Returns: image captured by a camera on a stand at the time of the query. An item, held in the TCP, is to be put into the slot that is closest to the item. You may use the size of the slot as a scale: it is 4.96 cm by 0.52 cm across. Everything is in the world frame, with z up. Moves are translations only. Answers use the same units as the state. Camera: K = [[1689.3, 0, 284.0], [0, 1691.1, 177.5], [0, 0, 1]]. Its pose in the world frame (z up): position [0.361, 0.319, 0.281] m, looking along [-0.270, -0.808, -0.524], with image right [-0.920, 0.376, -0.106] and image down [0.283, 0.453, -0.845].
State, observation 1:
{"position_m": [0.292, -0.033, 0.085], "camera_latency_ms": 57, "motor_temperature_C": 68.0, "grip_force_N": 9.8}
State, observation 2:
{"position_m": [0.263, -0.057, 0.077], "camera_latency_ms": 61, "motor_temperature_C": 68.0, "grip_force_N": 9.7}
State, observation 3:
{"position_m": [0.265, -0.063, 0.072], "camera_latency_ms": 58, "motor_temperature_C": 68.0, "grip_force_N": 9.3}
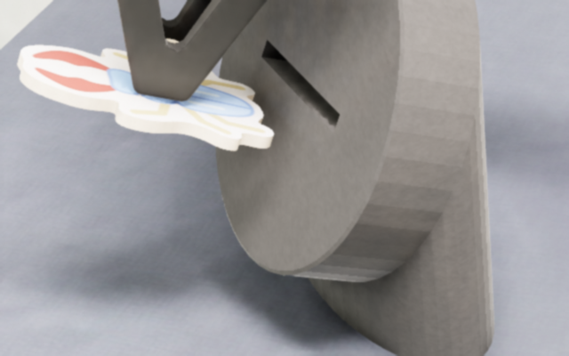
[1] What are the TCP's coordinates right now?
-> [0.265, -0.063, 0.072]
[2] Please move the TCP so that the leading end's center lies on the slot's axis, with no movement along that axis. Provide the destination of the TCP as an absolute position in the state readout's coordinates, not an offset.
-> [0.259, -0.058, 0.084]
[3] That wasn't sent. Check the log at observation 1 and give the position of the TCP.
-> [0.292, -0.033, 0.085]
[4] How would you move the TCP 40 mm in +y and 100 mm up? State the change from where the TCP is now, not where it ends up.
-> [0.000, 0.040, 0.100]
